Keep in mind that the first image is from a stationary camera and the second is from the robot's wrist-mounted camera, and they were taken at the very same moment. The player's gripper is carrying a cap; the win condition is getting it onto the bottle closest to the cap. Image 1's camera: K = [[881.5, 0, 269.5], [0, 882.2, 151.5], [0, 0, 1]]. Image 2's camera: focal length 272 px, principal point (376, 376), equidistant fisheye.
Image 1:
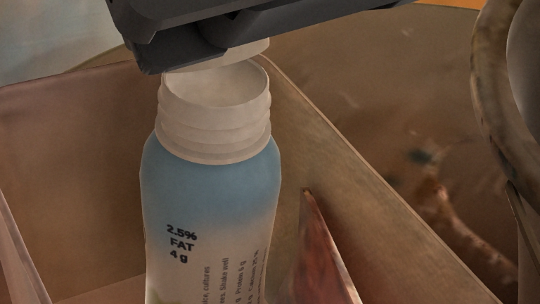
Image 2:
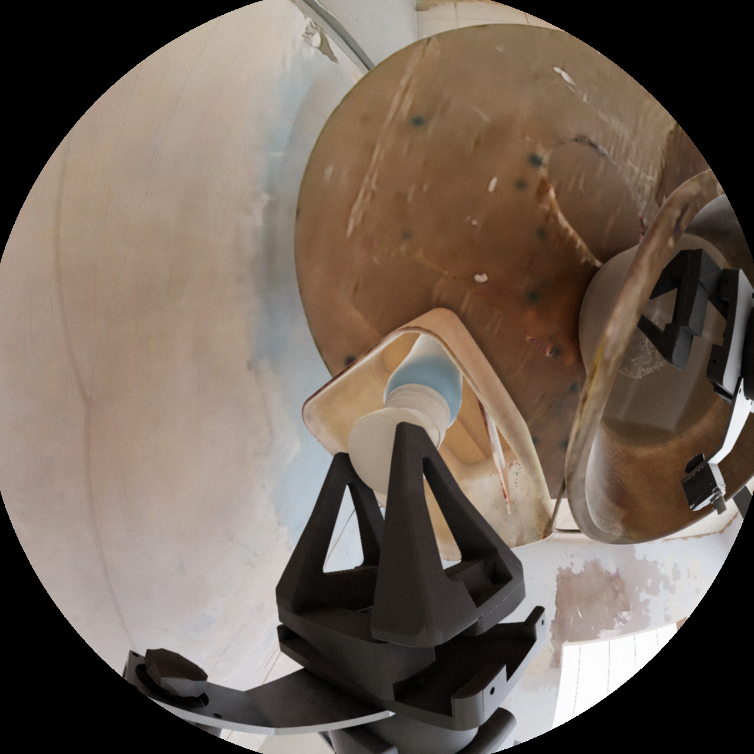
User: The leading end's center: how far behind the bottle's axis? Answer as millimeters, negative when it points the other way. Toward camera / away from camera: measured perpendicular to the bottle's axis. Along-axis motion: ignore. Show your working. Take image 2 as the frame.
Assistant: Image 2: leading end at (397, 447), bottle at (408, 435)
Image 1: leading end at (205, 53), bottle at (215, 77)
Let g be the gap along the axis, d the offset away from image 2's camera, and s the offset to the right in image 2
s ≈ -2.8 mm
In image 2 it looks 7.6 mm out along the axis: 0.64 g + 0.77 d + 0.01 s = 7.6
In image 1 it looks 7.1 mm out along the axis: 0.84 g - 0.48 d - 0.25 s = 7.1
Solving: g = 9.0 mm, d = 2.4 mm
So: 2.4
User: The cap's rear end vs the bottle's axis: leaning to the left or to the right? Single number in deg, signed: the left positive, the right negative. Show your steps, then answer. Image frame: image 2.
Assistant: Leading end at (397, 447)
10 mm back along its center line: (385, 454)
If it were straight, that would be at (391, 460)
The difference has a component of 7.4 px to the left
At about 2.15 px/mm, that's 7.4 / 2.15 = 3.4 mm
Its rear end leans asin(3.4 / 10) = 20° that way, so its leading end points to the right
So: 20
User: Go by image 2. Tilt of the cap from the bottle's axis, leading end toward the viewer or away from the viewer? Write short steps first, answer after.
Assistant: Leading end at (397, 447)
10 mm back along its center line: (385, 454)
If it were straight, that would be at (391, 460)
The difference has a component of 2.4 px toward the viewer
At about 1.49 px/mm, that's 2.4 / 1.49 = 1.6 mm
Its rear end leans asin(1.6 / 10) = 9° that way, so its leading end points away from the viewer
So: away
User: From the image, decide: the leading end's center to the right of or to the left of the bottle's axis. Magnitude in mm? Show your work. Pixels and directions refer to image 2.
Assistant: Leading end at (397, 447), bottle at (408, 435)
Gap along the axis ≈ 9.0 mm
Pushed straight on, it lands at (401, 436)
Its miss has a component of 5.4 px to the left
Scale that way ≈ 1.94 px/mm
Offset = 5.4 / 1.94 = 2.8 mm
So: 2.8 mm left
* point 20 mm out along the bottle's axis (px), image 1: (218, 22)
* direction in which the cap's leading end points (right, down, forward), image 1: [0.16, 0.93, 0.34]
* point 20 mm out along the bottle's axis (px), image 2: (397, 461)
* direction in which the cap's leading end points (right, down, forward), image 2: [0.58, -0.13, 0.80]
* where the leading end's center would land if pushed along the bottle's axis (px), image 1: (204, 78)
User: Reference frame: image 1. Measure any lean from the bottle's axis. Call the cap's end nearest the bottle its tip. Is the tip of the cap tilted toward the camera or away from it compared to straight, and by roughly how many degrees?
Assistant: Toward the camera, 18°
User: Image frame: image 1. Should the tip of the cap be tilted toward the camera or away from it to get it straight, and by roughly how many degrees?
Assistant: Away from the camera, 18°
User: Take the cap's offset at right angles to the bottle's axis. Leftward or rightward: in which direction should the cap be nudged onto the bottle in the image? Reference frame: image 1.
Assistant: Rightward
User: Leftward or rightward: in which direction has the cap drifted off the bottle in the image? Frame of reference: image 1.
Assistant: Leftward
